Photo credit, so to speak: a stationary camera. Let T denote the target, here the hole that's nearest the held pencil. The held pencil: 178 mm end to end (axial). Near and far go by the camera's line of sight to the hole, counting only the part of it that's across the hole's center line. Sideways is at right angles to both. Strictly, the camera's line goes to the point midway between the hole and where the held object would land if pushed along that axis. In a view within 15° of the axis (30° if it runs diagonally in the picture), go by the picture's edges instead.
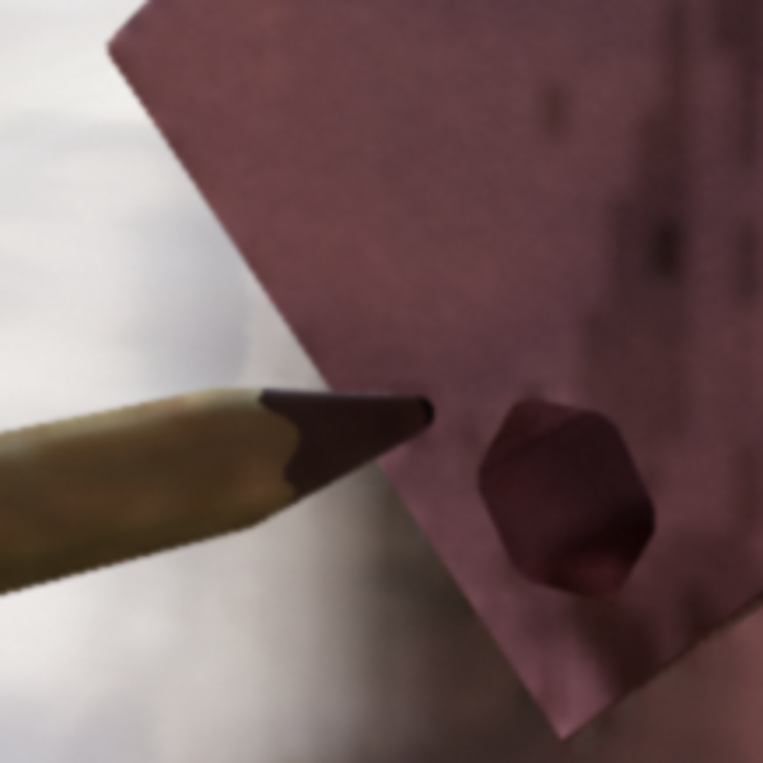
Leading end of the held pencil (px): (426, 412)
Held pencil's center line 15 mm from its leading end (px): (254, 452)
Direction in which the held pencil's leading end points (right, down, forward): [0.52, 0.00, 0.85]
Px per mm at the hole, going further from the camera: 13.9
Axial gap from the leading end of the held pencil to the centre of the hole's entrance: 0.0016 m
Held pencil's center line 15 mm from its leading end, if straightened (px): (255, 496)
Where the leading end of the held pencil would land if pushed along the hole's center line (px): (442, 403)
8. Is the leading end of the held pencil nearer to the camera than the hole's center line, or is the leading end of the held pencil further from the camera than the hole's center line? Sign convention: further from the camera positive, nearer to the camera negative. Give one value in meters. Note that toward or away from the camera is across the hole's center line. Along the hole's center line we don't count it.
+0.0048
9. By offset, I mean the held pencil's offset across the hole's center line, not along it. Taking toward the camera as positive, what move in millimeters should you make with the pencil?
4.8 mm
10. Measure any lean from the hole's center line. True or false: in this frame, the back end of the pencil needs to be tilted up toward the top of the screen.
False
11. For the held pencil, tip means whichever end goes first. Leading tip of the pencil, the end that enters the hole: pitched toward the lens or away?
Away
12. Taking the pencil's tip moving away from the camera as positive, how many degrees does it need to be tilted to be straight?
-4°
